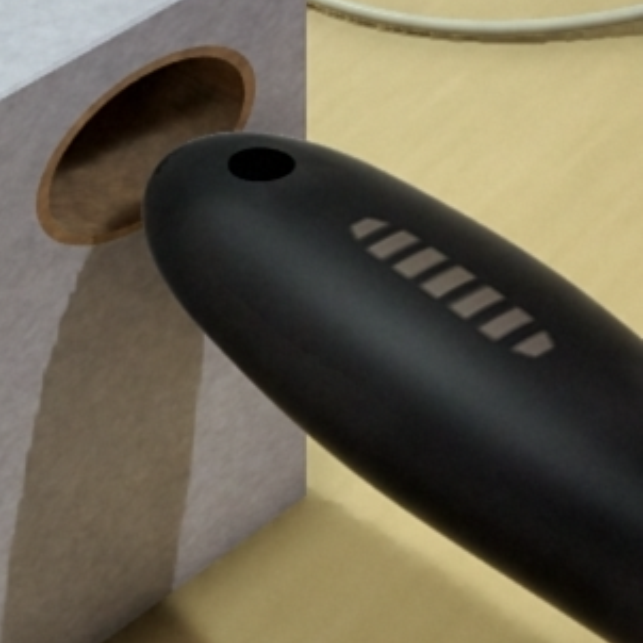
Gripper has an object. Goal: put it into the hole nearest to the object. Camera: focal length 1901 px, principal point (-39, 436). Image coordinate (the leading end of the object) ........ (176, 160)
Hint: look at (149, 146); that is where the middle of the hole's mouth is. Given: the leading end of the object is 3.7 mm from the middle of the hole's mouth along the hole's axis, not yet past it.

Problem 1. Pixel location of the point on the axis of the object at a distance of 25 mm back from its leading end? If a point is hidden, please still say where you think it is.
(328, 272)

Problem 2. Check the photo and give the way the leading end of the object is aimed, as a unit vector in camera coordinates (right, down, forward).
[-0.54, -0.55, 0.64]

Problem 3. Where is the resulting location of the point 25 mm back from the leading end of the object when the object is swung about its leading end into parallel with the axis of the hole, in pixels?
(346, 256)

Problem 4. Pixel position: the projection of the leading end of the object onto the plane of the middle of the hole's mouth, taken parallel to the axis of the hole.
(152, 146)

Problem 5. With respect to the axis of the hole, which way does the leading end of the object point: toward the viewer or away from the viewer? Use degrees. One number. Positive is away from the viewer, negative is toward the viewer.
3

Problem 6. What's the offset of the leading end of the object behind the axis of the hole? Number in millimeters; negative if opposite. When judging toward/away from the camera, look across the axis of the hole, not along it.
1

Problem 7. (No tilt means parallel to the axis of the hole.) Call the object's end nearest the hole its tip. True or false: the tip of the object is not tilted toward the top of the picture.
False

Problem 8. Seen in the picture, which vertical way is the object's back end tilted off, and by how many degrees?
Down, 5°

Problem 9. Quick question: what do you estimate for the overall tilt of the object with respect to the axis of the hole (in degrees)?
6

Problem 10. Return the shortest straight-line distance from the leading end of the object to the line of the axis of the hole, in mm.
1
